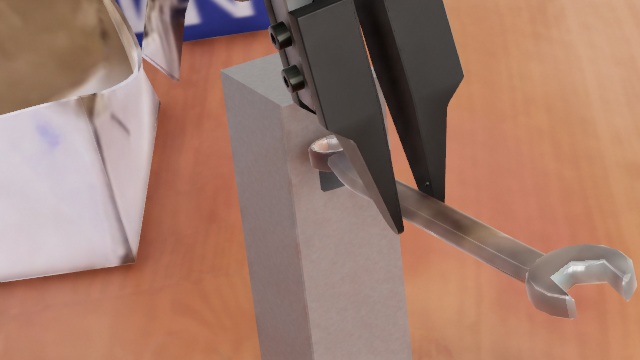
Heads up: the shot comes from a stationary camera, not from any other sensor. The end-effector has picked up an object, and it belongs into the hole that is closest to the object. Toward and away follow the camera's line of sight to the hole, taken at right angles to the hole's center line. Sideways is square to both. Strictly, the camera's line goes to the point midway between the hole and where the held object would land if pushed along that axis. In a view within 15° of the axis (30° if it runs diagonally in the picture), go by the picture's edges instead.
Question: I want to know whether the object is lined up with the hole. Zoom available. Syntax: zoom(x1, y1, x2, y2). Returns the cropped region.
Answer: zoom(240, 10, 410, 180)
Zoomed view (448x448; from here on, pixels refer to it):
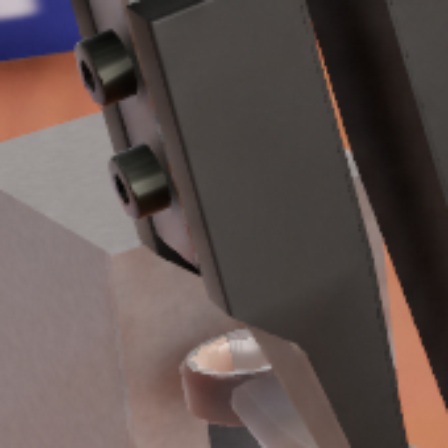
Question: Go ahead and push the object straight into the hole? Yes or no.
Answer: No. Tilt the object's back end 10° farther from the camera, pivoting on its leading end. Move the object 2.8 mm down in the image and 11.0 mm farther from the camera. Then push it straight in.
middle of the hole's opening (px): [283, 423]
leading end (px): [229, 356]
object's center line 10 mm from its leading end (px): [270, 379]
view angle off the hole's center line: 36°
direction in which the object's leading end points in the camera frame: [-0.37, -0.22, 0.90]
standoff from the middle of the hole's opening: 2.1 mm
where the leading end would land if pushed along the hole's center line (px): [218, 350]
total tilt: 10°
